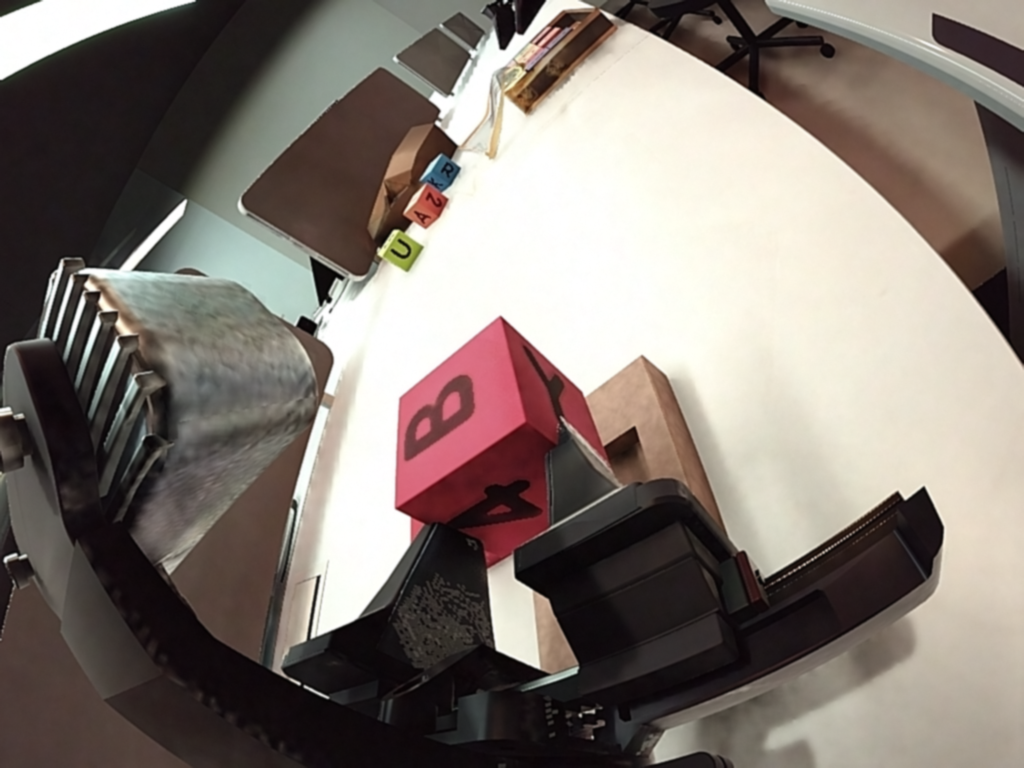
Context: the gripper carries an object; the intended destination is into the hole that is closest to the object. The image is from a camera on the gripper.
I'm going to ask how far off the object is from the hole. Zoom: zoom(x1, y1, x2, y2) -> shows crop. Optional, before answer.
zoom(390, 330, 760, 700)
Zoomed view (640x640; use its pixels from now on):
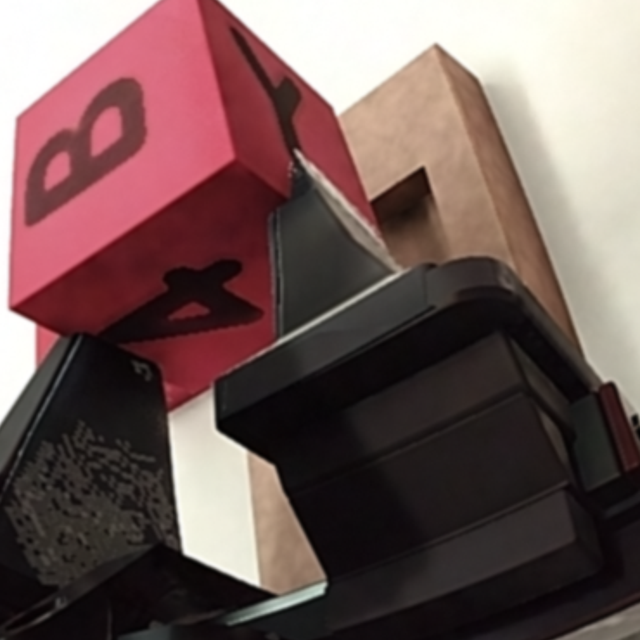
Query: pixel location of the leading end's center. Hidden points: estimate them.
(267, 247)
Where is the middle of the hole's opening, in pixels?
(360, 310)
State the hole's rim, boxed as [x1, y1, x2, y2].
[266, 164, 483, 452]
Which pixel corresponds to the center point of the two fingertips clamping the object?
(206, 230)
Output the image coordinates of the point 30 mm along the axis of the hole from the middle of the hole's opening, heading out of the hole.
(275, 273)
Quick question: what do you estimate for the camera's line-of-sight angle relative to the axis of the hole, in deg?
43°
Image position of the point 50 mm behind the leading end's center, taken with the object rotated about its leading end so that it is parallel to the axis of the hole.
(76, 154)
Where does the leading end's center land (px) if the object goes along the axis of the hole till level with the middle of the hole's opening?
(368, 293)
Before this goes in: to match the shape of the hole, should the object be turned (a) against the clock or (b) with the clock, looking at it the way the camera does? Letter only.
b
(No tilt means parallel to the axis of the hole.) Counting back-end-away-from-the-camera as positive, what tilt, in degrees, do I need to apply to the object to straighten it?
5 degrees
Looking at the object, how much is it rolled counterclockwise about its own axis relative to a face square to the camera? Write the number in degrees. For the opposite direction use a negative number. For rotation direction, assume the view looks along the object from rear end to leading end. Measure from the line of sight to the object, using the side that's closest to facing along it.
-33
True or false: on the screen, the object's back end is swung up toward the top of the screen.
True
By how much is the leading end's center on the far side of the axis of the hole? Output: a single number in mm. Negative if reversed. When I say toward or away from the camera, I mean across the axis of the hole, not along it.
-0.1
